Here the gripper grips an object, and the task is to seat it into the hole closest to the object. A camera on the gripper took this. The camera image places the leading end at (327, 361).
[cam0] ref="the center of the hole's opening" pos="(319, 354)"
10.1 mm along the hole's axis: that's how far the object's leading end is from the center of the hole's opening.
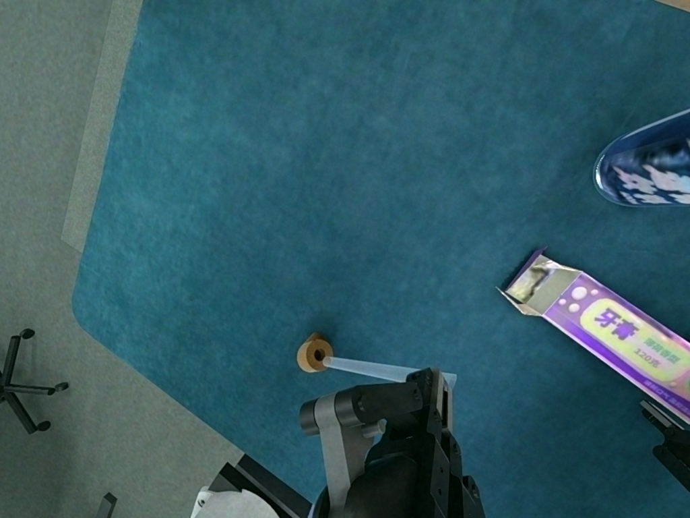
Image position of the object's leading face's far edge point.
(331, 360)
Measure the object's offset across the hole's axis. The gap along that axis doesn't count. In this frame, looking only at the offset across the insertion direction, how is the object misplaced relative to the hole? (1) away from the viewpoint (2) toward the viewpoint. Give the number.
1
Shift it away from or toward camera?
Toward
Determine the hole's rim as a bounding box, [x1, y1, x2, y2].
[314, 348, 325, 361]
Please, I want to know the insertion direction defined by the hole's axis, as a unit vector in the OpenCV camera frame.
[-0.50, 0.36, 0.79]
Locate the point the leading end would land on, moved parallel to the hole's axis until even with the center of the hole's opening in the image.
(323, 362)
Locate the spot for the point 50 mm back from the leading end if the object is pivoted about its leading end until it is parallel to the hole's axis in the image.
(349, 357)
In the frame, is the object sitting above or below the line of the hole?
Below
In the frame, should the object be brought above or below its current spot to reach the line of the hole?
Above
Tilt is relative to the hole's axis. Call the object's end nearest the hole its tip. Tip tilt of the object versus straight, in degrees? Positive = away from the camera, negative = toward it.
+3°
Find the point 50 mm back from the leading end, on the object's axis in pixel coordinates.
(348, 365)
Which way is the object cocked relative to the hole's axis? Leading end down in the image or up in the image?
up
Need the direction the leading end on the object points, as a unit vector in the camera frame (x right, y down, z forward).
[-0.47, 0.23, 0.85]
